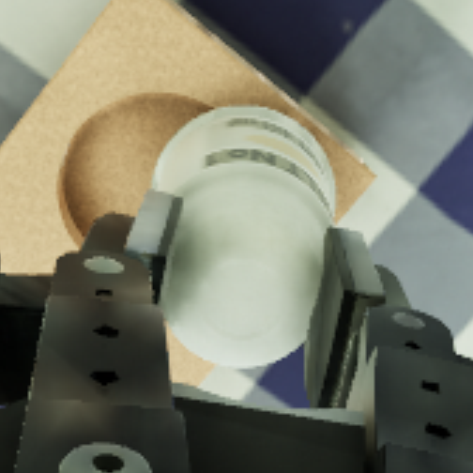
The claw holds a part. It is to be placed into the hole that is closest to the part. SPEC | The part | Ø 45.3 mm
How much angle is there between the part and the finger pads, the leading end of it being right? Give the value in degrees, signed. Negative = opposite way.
0
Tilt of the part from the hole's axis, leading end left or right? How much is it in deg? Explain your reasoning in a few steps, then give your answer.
Leading end at (244, 196)
50 mm back along its center line: (242, 260)
If it were straight, that would be at (261, 262)
The difference has a component of 18.5 px left
At about 5.19 px/mm, that's 18.5 / 5.19 = 3.6 mm
Its back end leans asin(3.6 / 50) = 4° that way, so its leading end points right
So: Right, 4 deg
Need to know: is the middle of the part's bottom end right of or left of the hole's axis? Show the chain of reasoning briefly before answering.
Leading end at (244, 196), hole at (160, 193)
Gap along the axis ≈ 2.6 mm
Pushed straight in, it lands at (243, 193)
Its miss has a component of 82.3 px right
Scale that way ≈ 4.04 px/mm
Offset = 82.3 / 4.04 = 20.4 mm
So: Right
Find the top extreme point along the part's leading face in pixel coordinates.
(241, 104)
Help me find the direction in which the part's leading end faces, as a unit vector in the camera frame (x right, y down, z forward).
[-0.06, -0.31, 0.95]
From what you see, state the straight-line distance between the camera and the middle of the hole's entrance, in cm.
21.4 cm
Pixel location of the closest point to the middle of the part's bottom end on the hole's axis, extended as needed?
(160, 196)
